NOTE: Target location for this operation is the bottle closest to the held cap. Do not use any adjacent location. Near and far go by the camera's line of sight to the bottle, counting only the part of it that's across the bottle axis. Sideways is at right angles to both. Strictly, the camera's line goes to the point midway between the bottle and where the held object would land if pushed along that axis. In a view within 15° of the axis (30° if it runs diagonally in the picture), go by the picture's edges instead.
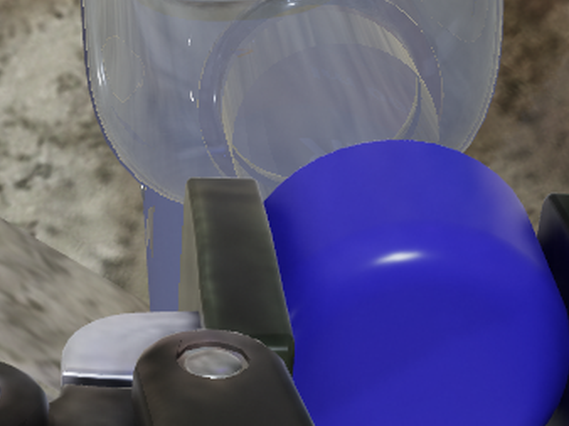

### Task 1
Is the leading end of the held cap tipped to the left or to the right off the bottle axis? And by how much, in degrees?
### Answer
right, 3°
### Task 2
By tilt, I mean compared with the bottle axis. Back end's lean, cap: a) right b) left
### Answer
b
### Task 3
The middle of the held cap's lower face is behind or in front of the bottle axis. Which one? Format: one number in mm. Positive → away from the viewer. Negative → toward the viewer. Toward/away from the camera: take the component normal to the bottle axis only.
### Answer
1.9
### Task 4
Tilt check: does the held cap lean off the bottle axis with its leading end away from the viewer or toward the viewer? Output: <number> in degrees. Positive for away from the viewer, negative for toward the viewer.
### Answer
-6
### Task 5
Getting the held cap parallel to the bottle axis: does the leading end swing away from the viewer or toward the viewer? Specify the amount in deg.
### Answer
away, 6°
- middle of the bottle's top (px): [334, 142]
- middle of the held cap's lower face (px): [385, 268]
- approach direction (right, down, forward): [-0.01, -0.35, 0.94]
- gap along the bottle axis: 31.0 mm
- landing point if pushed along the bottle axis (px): [343, 154]
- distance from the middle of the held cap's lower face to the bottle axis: 1.9 mm
